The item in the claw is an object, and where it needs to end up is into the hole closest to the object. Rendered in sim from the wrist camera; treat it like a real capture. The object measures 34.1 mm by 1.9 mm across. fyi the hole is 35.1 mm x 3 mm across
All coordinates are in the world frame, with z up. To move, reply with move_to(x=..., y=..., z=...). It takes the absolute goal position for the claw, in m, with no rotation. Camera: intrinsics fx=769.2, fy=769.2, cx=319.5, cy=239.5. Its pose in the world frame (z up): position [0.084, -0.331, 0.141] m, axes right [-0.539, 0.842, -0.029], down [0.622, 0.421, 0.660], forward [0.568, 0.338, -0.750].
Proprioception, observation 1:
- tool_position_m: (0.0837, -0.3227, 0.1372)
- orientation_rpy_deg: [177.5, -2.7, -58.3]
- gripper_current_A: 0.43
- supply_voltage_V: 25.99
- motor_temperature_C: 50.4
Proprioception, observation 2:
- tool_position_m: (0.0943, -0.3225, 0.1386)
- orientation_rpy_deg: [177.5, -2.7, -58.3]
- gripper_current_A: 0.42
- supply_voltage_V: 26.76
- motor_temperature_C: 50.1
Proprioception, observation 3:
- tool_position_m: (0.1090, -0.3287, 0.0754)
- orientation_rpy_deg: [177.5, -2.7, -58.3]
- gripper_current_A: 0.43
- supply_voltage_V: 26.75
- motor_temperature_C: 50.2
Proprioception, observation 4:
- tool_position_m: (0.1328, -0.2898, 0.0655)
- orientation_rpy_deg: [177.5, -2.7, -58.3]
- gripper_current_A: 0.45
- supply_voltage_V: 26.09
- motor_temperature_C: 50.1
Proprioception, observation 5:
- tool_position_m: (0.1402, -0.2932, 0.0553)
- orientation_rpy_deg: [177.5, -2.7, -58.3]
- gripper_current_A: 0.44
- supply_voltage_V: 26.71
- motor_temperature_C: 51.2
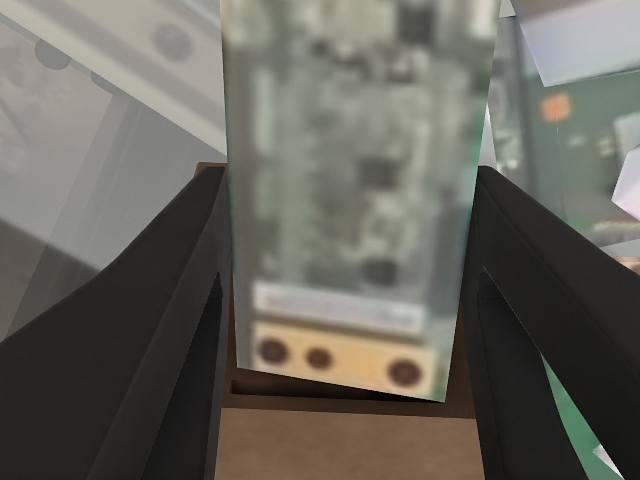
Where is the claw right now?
(0.1402, -0.2932, 0.0553)
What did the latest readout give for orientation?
[177.5, -2.7, -58.3]
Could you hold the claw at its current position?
move_to(x=0.1402, y=-0.2932, z=0.0553)
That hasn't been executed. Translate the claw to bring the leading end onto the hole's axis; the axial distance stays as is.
move_to(x=0.1403, y=-0.2934, z=0.0553)
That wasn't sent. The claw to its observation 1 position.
move_to(x=0.0837, y=-0.3227, z=0.1372)
